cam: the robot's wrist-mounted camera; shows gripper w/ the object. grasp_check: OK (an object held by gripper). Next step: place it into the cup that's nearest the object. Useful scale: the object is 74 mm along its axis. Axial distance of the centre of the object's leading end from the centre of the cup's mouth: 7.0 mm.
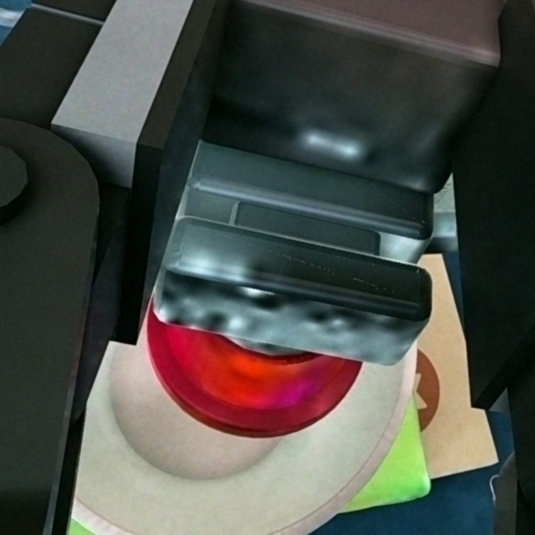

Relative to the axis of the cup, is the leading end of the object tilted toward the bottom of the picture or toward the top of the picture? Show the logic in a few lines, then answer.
Leading end at (256, 335)
50 mm back along its center line: (319, 157)
If it were straight, that would be at (283, 269)
The difference has a component of 120.7 px toward the top of the picture
At about 8.01 px/mm, that's 120.7 / 8.01 = 15.1 mm
Its top leans asin(15.1 / 50) = 18° that way, so its leading end points toward the bottom of the picture
So: Down
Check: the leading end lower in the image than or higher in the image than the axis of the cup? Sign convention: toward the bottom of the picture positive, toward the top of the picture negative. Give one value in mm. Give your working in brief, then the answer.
Leading end at (256, 335), cup at (220, 335)
Gap along the axis ≈ 7.0 mm
Pushed straight in, it lands at (254, 341)
Its miss has a component of 5.4 px toward the bottom of the picture
Scale that way ≈ 5.59 px/mm
Offset = 5.4 / 5.59 = 1.0 mm
So: 1.0
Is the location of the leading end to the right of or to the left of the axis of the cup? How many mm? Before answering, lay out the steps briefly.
Leading end at (256, 335), cup at (220, 335)
Gap along the axis ≈ 7.0 mm
Pushed straight in, it lands at (254, 341)
Its miss has a component of 33.4 px right
Scale that way ≈ 5.58 px/mm
Offset = 33.4 / 5.58 = 6.0 mm
So: Right, 6.0 mm
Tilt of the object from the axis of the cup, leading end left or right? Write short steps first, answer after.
Leading end at (256, 335)
50 mm back along its center line: (319, 157)
If it were straight, that would be at (283, 269)
The difference has a component of 34.8 px right
At about 8.37 px/mm, that's 34.8 / 8.37 = 4.2 mm
Its top leans asin(4.2 / 50) = 5° that way, so its leading end points left
So: Left
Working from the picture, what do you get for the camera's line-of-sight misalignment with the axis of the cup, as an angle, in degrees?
9°
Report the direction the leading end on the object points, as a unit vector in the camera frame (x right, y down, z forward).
[-0.26, 0.61, 0.75]
